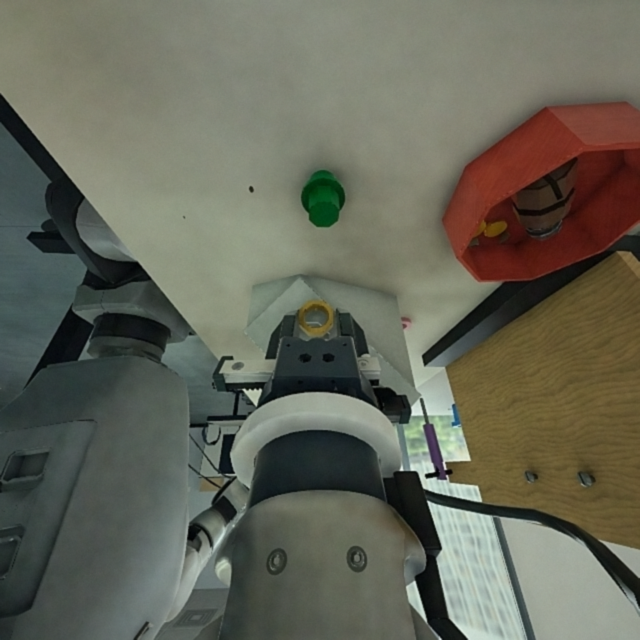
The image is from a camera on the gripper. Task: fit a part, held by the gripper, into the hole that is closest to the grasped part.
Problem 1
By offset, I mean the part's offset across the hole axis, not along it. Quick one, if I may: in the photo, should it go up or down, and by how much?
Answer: Down, 16.9 mm
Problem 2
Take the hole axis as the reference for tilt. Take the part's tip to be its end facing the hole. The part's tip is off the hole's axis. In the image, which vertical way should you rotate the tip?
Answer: Up
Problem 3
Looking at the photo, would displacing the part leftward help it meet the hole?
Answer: Yes
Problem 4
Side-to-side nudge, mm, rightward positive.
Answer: -5.1 mm
